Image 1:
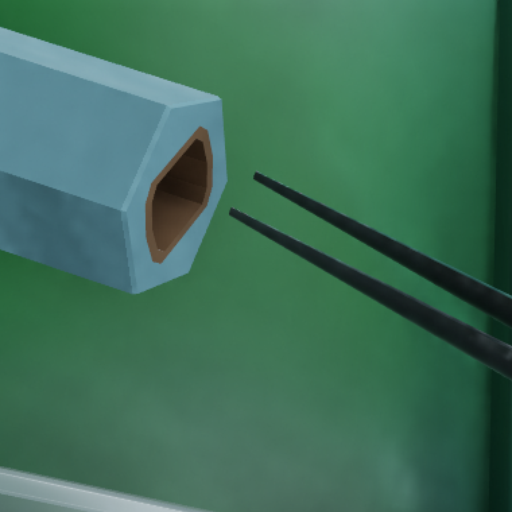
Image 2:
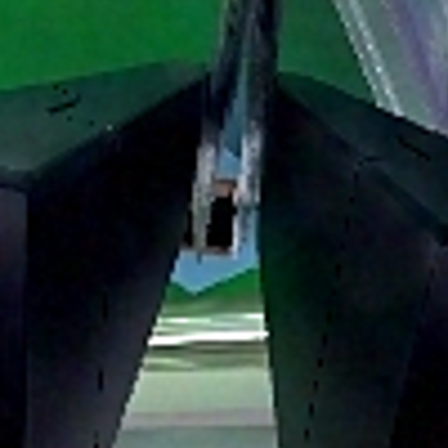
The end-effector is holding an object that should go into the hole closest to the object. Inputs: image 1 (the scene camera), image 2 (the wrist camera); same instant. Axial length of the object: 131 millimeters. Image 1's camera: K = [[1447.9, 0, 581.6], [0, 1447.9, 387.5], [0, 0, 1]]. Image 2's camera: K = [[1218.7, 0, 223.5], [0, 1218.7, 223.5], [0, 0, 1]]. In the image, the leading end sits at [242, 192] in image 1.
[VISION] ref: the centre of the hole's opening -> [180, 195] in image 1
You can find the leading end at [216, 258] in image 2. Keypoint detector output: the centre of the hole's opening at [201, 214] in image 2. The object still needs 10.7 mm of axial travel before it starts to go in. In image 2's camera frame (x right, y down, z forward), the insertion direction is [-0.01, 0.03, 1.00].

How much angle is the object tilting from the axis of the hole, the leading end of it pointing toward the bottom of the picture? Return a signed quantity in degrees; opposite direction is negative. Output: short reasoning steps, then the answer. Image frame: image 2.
Leading end at [216, 258]
50 mm back along its center line: [230, 156]
If it were straight, that would be at [218, 258]
The difference has a component of 102.8 px toward the top of the picture
At about 7.98 px/mm, that's 102.8 / 7.98 = 12.9 mm
Its rear end leans asin(12.9 / 50) = 15° that way, so its leading end points toward the bottom of the picture
So: +15
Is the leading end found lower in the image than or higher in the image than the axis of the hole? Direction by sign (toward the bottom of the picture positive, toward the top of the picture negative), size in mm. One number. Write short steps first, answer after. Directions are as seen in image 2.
Leading end at [216, 258], hole at [201, 214]
Gap along the axis ≈ 10.7 mm
Pushed straight in, it lands at [215, 258]
Its miss has a component of 43.7 px toward the bottom of the picture
Scale that way ≈ 5.74 px/mm
Offset = 43.7 / 5.74 = 7.6 mm
So: +7.6
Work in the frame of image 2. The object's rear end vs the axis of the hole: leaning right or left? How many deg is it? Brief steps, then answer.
Leading end at [216, 258]
50 mm back along its center line: [230, 156]
If it were straight, that would be at [218, 258]
The difference has a component of 11.7 px right
At about 7.98 px/mm, that's 11.7 / 7.98 = 1.5 mm
Its rear end leans asin(1.5 / 50) = 2° that way, so its leading end points left
So: right, 2°
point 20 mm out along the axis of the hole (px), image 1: [326, 243]
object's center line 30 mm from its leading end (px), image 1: [464, 312]
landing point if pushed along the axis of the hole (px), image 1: [161, 166]
